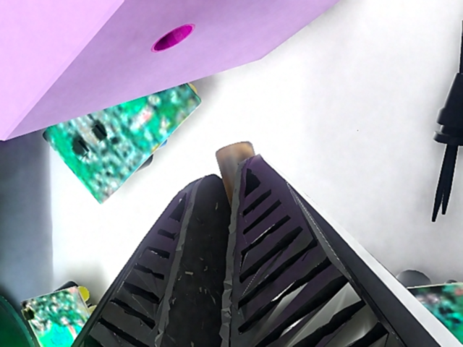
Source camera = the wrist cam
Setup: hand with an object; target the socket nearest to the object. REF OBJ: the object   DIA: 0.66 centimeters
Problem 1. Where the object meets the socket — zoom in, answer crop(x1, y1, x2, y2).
crop(80, 0, 320, 240)
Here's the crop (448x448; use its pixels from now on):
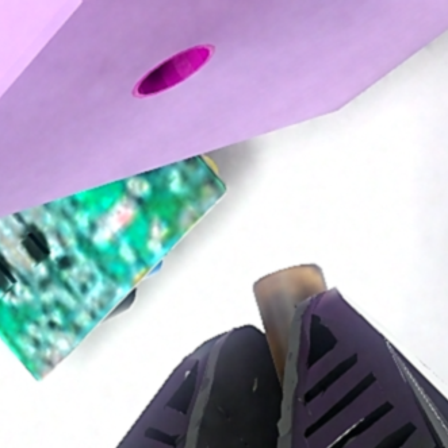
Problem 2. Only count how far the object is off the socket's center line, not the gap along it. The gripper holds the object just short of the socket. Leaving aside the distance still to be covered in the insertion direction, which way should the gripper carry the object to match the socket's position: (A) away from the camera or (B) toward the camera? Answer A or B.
B
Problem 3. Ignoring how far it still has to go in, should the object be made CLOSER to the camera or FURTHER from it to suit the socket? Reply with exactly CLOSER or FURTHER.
CLOSER
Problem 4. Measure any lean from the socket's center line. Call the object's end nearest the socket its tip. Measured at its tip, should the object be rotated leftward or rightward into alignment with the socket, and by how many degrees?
Leftward, 13°
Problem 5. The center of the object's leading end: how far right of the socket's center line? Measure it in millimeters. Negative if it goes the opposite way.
-0.5
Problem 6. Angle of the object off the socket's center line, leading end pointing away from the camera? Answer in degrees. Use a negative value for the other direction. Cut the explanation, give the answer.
12
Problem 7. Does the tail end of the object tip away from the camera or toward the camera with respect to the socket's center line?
Toward
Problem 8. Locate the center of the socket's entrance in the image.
x=173, y=71
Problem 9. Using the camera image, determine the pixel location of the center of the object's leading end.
x=285, y=275
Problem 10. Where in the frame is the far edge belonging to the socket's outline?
x=179, y=81
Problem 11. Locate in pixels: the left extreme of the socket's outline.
x=137, y=92
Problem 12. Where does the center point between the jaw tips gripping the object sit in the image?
x=299, y=326
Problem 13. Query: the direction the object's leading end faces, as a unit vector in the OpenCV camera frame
[-0.28, -0.95, 0.16]
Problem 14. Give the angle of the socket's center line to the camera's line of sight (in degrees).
74°
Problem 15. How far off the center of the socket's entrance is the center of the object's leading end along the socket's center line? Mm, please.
20.6 mm
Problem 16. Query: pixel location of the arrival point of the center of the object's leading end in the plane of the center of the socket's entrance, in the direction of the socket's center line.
x=172, y=80
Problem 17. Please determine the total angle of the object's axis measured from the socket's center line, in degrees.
17°
